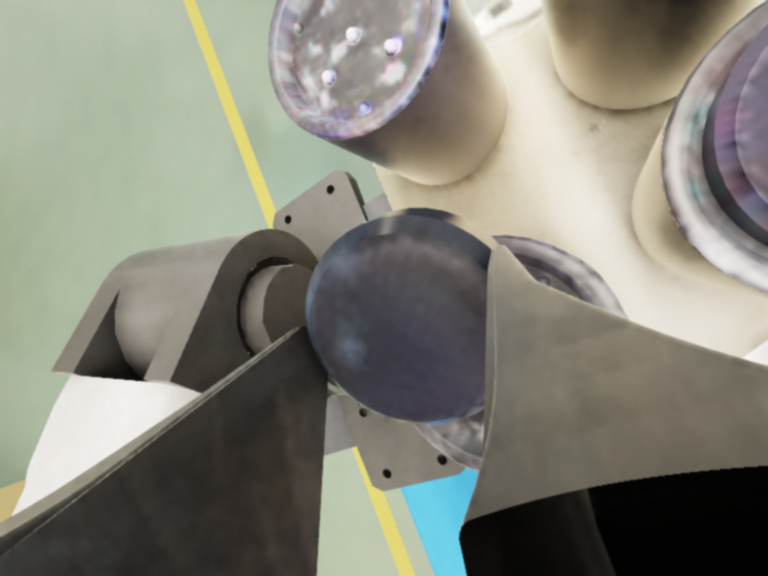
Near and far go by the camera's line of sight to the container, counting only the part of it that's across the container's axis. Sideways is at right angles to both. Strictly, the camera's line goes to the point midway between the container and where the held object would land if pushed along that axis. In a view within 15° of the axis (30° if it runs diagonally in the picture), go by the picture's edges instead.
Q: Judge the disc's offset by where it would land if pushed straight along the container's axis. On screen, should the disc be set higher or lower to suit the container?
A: lower
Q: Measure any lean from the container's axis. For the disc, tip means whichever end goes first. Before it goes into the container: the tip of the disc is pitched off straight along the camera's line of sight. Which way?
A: Away from the lens
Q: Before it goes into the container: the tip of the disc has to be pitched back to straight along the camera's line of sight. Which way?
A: Toward the lens
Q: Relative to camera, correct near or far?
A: Near
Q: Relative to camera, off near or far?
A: Far
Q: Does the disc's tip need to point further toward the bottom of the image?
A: Yes
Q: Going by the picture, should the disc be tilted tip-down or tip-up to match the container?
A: tip-down
